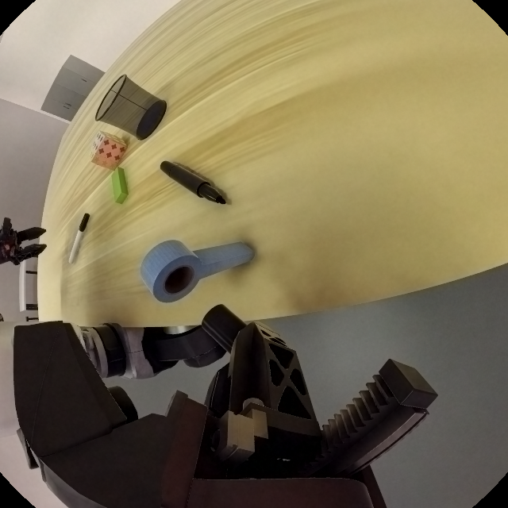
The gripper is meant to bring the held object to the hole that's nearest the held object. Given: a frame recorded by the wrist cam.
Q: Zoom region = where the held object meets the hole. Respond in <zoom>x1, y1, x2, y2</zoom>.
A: <zoom>140, 240, 250, 350</zoom>
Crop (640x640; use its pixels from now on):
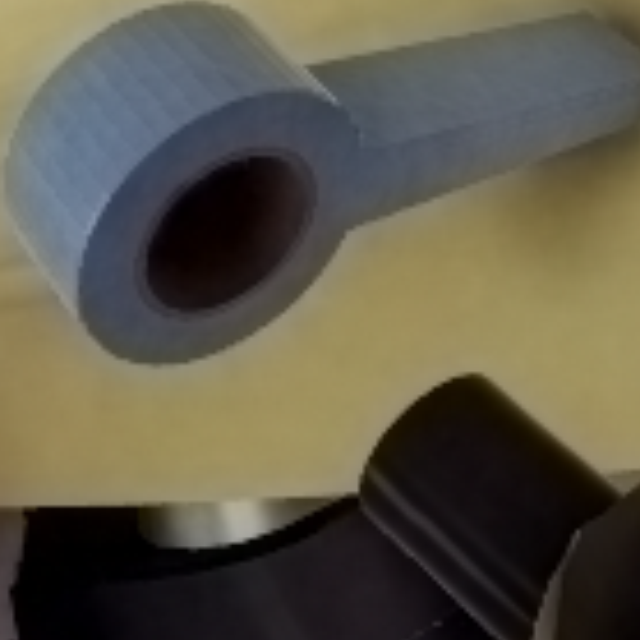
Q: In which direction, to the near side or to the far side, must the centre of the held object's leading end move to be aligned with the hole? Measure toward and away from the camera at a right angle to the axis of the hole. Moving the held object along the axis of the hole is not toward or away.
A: Near side
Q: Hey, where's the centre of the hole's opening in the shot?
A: [228, 236]
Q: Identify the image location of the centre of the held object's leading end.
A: [426, 443]
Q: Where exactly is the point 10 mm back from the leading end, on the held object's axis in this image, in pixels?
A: [496, 507]
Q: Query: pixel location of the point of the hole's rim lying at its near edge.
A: [187, 189]
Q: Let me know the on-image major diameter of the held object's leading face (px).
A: 183 px
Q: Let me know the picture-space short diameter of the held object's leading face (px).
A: 79 px
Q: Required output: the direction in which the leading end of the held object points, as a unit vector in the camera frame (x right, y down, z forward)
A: [-0.74, -0.50, 0.45]
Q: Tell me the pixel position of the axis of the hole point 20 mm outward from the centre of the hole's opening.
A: [333, 353]
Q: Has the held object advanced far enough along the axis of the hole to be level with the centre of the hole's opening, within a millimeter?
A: No
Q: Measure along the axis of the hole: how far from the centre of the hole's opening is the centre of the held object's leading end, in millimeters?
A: 33.8 mm
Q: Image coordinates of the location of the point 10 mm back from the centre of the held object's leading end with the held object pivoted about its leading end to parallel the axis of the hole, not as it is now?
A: [492, 511]
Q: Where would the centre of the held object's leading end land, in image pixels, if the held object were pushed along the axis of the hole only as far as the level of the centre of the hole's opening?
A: [238, 239]
